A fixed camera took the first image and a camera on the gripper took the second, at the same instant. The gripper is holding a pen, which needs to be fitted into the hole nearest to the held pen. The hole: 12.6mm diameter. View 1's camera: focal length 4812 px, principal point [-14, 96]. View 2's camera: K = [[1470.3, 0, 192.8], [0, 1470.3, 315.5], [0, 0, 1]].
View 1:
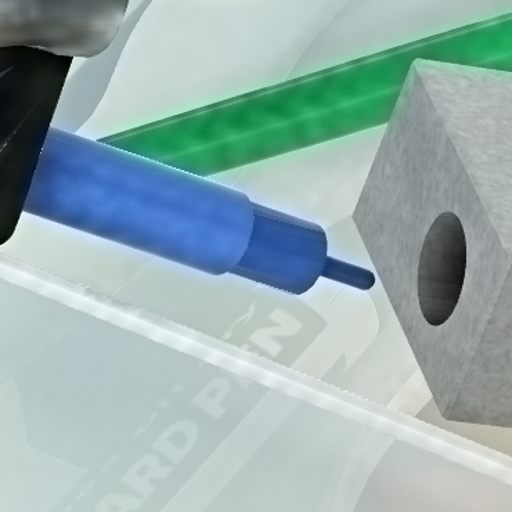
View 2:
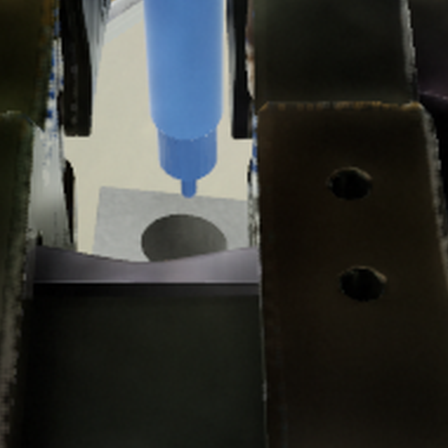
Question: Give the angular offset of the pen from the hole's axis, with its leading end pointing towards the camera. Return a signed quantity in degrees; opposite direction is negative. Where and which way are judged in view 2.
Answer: -15
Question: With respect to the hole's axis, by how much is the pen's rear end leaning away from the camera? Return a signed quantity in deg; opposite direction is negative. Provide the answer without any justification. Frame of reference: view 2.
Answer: -15
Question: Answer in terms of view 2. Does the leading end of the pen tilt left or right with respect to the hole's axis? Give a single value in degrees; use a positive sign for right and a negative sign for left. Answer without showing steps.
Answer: 5
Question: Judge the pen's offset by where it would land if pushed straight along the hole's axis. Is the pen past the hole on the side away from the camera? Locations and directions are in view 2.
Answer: Yes
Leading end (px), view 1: [372, 282]
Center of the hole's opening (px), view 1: [441, 268]
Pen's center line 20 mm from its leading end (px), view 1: [227, 233]
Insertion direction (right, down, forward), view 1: [0.94, 0.13, 0.32]
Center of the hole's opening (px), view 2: [184, 244]
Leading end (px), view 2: [188, 194]
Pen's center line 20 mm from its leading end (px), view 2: [186, 110]
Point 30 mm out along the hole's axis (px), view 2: [206, 79]
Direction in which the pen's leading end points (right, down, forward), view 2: [0.01, 0.47, 0.88]
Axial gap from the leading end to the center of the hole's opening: 7.2 mm
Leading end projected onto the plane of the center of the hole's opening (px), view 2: [184, 230]
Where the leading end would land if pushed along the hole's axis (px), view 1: [433, 290]
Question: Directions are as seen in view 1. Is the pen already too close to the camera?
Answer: No
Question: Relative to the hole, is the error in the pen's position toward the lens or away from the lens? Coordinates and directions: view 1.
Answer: Away from the lens
